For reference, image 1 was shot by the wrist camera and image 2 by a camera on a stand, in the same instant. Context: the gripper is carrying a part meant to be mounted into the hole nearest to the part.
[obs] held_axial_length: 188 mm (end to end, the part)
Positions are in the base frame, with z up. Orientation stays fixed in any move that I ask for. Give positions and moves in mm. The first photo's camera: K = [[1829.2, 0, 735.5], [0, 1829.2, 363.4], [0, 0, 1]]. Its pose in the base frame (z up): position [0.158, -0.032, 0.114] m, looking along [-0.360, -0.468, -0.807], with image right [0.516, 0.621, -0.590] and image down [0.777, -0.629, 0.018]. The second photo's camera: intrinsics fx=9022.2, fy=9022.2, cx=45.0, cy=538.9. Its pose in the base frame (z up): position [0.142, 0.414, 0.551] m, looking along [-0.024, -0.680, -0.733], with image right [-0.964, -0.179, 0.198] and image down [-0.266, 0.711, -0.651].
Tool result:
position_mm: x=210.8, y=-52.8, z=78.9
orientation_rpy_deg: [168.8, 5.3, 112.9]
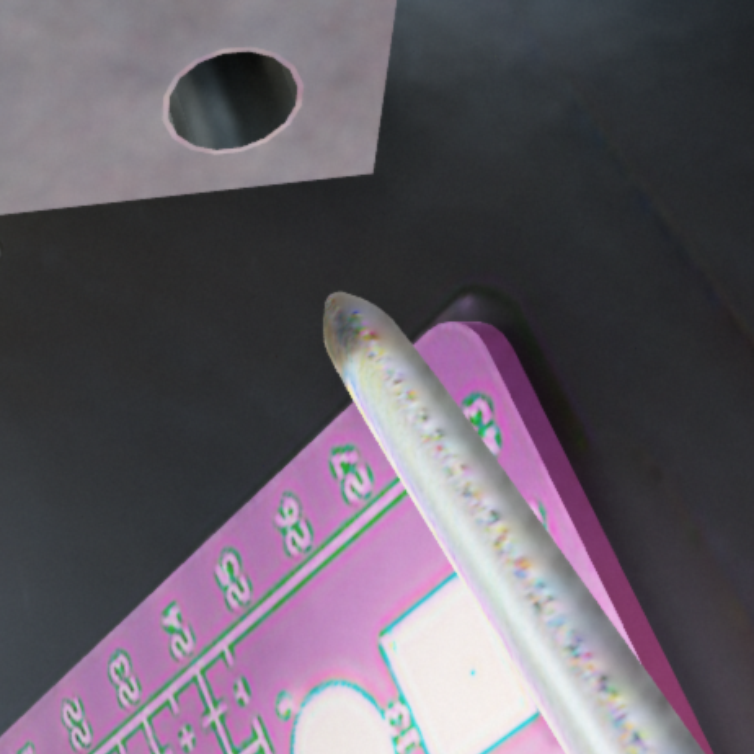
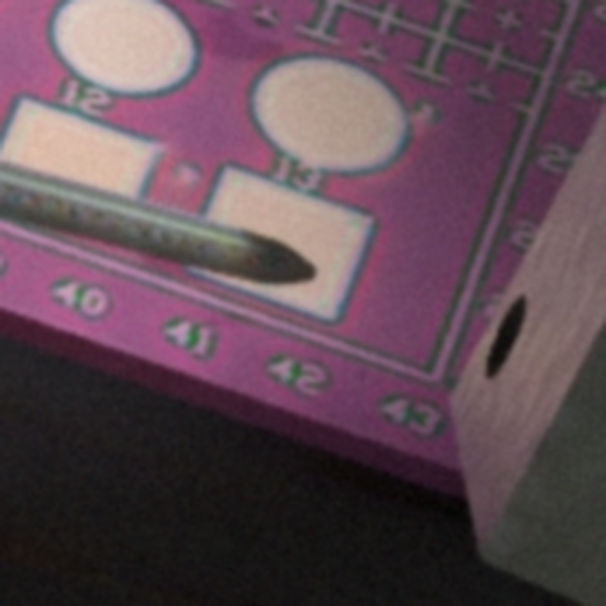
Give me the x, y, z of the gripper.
x=210.8, y=-52.8, z=78.9

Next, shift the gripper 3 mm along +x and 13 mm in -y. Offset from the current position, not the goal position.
x=3.0, y=-13.0, z=0.0
